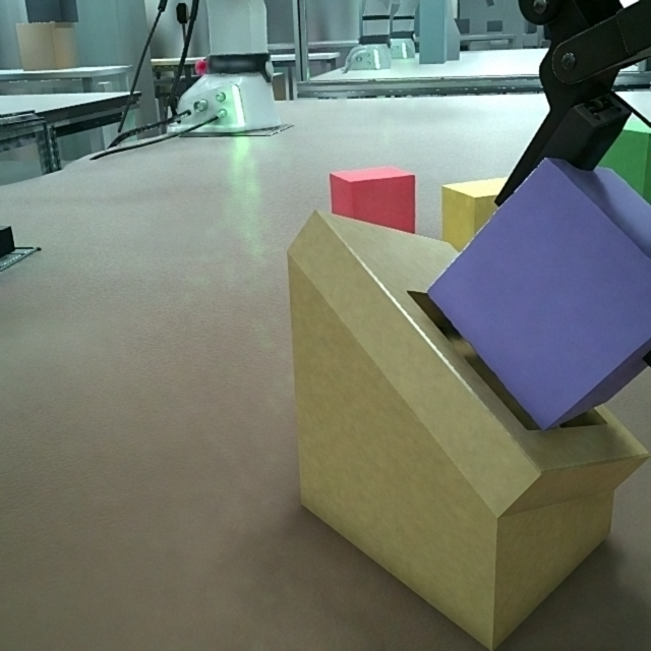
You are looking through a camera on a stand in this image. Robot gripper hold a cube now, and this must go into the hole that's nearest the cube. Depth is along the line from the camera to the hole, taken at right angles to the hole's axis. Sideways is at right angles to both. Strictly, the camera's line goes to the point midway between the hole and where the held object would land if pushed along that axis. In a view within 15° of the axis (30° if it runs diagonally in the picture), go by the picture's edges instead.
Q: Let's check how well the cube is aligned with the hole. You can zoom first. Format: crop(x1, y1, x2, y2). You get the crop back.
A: crop(281, 170, 651, 540)
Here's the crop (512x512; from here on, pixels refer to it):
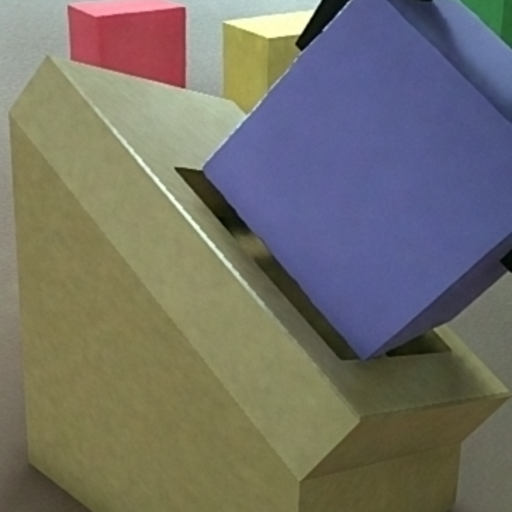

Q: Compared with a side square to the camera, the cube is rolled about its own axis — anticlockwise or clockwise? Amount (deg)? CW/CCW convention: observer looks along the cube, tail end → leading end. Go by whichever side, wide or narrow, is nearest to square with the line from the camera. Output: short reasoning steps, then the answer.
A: Across its leading end, its midline runs from (253, 161) to (410, 341)
Square to the camera, that would run from (243, 164) to (417, 334)
So it's rolled about 12° clockwise
Final answer: Clockwise, 12 deg

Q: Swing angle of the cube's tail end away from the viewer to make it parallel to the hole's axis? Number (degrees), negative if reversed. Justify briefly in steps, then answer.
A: If it were straight, the cube would be seen about 73° from end-on
It's seen about 67° from end-on
Its tail end leans 73 - 67 = 6° toward the viewer, so its leading end points away from the viewer
Final answer: +6

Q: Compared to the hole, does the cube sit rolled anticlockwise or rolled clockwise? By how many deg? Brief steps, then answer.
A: Across its leading end, its midline runs from (253, 161) to (410, 341)
Matched to the hole, that would run from (262, 161) to (402, 343)
So it's rolled about 8° anticlockwise
Final answer: Anticlockwise, 8 deg

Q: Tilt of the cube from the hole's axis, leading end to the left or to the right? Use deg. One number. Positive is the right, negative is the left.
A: -4

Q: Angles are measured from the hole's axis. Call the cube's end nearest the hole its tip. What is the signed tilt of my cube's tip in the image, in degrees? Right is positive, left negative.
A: -4°
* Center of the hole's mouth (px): (315, 260)
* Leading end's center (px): (328, 248)
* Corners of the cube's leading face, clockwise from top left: (196, 168), (302, 156), (450, 321), (362, 365)
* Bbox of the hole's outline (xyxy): [170, 165, 454, 360]
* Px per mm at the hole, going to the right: 4.0
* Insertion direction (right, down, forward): [-0.54, 0.73, 0.42]
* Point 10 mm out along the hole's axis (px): (341, 232)
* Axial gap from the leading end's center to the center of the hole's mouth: 4.8 mm
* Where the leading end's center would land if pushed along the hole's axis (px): (316, 261)
